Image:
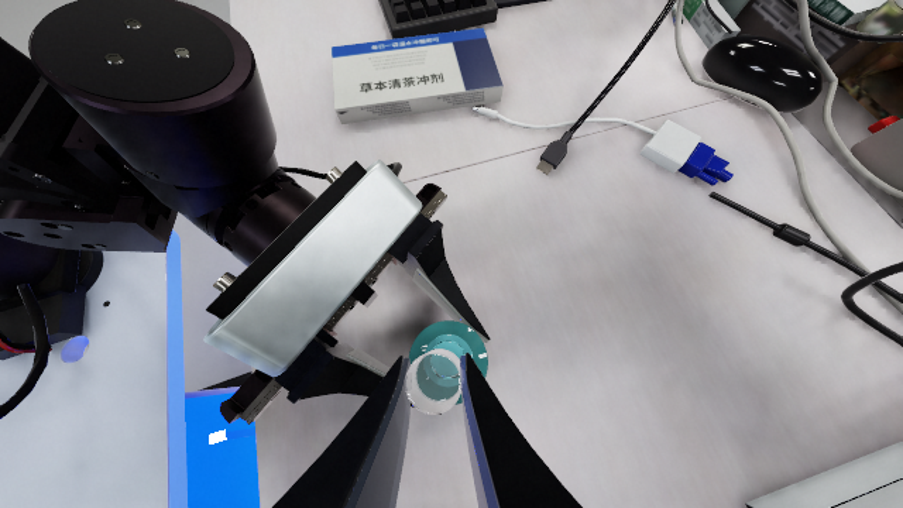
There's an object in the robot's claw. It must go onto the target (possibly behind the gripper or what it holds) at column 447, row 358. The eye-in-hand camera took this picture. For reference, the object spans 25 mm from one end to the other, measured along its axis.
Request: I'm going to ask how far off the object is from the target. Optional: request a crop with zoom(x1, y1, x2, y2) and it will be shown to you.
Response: zoom(350, 300, 500, 450)
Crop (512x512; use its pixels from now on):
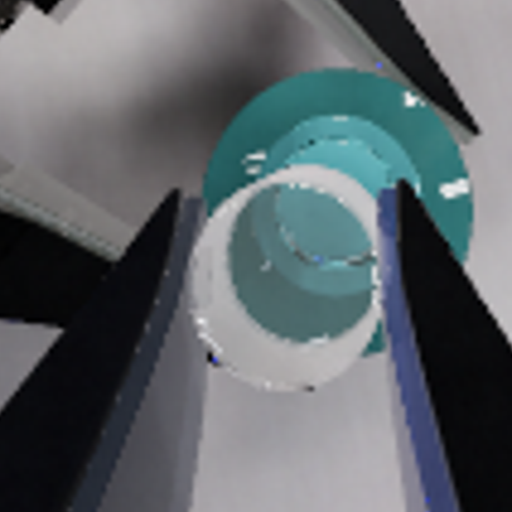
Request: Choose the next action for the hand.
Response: Swing the object's upper end 3 degrees to the right and 4 degrees toward the top of the picture, pivoting on its lower end. Shift the object 3.3 mm to the right and 6.4 mm toward the top of the picture. Then slide it straight on.
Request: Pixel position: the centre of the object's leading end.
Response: (307, 254)
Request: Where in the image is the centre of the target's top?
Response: (335, 198)
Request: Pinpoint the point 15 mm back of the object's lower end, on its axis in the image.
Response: (295, 269)
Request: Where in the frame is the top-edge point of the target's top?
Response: (335, 137)
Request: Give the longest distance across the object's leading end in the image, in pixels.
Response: 183
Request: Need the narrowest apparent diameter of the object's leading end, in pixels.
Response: 168
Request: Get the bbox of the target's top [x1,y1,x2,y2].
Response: [277, 138, 392, 262]
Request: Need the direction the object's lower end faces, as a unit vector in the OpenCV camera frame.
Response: [0.05, 0.29, 0.96]
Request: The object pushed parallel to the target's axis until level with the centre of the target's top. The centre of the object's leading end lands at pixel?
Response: (308, 254)
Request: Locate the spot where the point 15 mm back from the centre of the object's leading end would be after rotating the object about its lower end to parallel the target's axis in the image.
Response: (301, 259)
